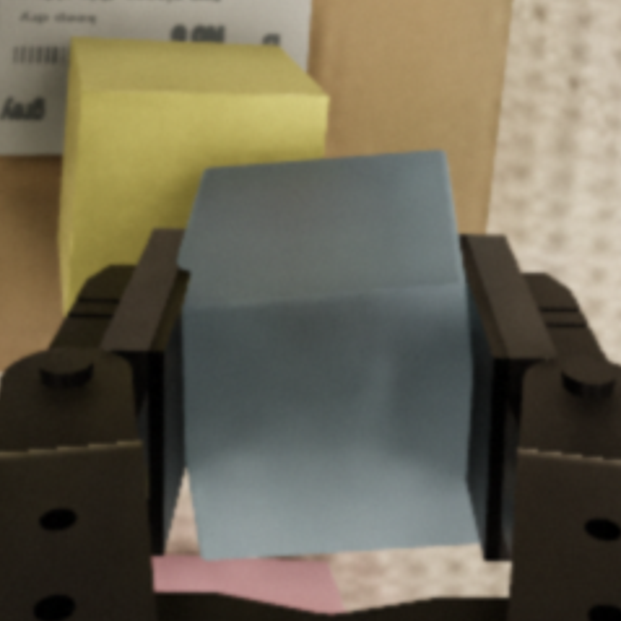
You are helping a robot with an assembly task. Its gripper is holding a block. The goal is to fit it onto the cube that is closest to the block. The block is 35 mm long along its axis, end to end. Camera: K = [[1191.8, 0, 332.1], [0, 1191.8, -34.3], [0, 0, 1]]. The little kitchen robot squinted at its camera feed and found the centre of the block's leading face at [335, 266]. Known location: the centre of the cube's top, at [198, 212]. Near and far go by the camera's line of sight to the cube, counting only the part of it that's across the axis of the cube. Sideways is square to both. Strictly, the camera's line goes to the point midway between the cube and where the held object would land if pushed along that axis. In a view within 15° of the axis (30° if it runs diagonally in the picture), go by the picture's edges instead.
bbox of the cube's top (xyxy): [63, 87, 330, 332]
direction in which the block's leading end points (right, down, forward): [0.03, -0.28, 0.96]
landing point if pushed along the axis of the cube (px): [325, 249]
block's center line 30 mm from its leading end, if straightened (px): [395, 368]
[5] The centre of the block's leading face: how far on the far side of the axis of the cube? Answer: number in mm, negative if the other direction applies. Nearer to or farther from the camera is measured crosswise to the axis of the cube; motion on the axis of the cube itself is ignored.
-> 13.9
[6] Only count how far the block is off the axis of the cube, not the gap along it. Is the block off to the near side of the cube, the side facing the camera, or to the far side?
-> far
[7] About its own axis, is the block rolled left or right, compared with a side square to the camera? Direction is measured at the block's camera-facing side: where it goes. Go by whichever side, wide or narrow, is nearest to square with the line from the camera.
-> left
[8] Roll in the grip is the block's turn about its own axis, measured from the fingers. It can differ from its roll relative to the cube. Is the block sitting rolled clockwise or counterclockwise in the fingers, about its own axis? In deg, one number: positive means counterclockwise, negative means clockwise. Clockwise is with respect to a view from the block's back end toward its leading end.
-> 7.1
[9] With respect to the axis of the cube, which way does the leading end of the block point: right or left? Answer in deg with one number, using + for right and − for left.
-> 16.5
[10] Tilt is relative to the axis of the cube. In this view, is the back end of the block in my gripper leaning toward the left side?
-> Yes
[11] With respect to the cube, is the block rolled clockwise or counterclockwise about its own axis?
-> counterclockwise
